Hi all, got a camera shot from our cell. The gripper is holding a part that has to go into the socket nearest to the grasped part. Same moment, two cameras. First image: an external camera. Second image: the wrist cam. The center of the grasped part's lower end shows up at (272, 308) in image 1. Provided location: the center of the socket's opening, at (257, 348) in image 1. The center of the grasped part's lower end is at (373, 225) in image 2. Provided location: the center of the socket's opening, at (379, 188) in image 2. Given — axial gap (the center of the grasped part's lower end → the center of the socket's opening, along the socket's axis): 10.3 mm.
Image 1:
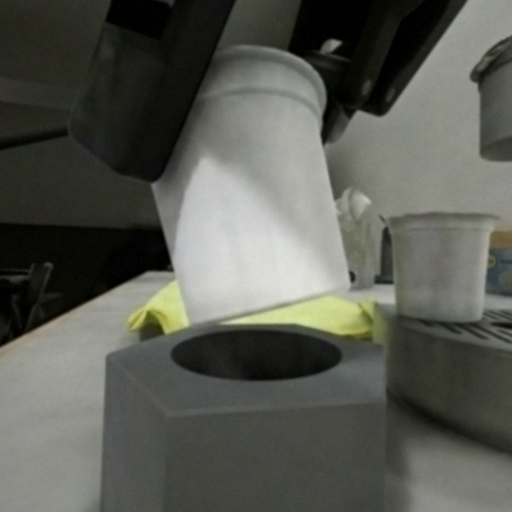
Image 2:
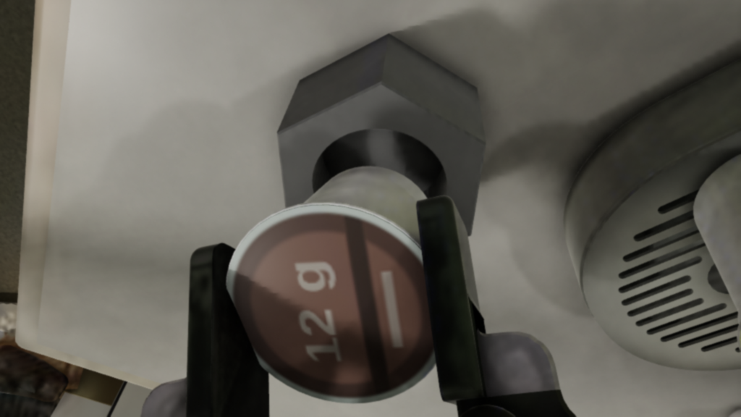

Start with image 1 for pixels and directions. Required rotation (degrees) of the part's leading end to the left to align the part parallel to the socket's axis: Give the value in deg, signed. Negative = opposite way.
15
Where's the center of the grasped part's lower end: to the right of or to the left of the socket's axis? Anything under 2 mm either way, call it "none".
Right
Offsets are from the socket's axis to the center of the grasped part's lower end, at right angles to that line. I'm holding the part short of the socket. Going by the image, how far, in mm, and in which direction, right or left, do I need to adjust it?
3.0 mm, left
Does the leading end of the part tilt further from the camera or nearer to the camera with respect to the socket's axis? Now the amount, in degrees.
Nearer, 8 degrees
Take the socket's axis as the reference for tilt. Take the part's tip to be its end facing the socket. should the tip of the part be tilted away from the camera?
yes
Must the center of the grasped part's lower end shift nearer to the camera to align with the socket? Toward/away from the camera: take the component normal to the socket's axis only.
No
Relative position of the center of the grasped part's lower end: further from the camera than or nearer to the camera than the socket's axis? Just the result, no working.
Nearer
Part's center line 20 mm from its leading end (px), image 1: (252, 224)
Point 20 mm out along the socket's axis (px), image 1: (260, 264)
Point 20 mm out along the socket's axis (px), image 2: (373, 232)
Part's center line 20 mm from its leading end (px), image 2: (358, 256)
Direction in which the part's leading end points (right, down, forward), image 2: [0.18, -0.37, 0.91]
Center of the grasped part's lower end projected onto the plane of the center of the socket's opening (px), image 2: (375, 203)
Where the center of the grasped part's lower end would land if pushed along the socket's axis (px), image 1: (270, 355)
